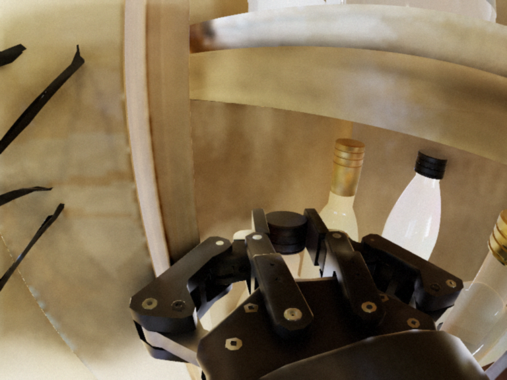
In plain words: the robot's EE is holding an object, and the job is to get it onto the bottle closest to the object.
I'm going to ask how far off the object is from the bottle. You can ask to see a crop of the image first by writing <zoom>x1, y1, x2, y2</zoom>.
<zoom>240, 190, 340, 290</zoom>
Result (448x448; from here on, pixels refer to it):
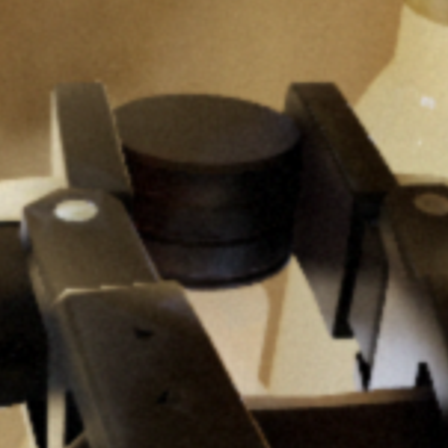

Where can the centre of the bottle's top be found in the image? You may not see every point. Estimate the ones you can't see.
[185, 299]

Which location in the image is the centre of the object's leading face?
[193, 243]

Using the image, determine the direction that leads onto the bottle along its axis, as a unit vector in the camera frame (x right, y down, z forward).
[-0.02, 0.90, 0.43]

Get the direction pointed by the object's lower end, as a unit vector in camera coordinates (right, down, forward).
[-0.02, 0.97, 0.26]

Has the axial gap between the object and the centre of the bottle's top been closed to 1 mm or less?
No

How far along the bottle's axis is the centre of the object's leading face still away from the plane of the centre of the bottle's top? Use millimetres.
7.4 mm

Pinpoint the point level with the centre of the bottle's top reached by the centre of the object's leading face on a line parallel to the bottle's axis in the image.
[189, 282]

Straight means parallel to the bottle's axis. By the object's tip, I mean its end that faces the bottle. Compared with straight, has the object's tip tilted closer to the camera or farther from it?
Closer to the camera.

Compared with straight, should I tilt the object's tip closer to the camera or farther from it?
Farther from the camera.

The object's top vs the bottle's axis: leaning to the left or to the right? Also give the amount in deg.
1.5 degrees left

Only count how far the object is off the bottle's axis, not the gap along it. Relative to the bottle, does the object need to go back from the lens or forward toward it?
Forward toward the lens, 4.2 mm.

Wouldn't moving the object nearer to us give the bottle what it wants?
Yes

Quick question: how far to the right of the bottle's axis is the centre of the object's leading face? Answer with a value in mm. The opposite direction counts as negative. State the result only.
0.4
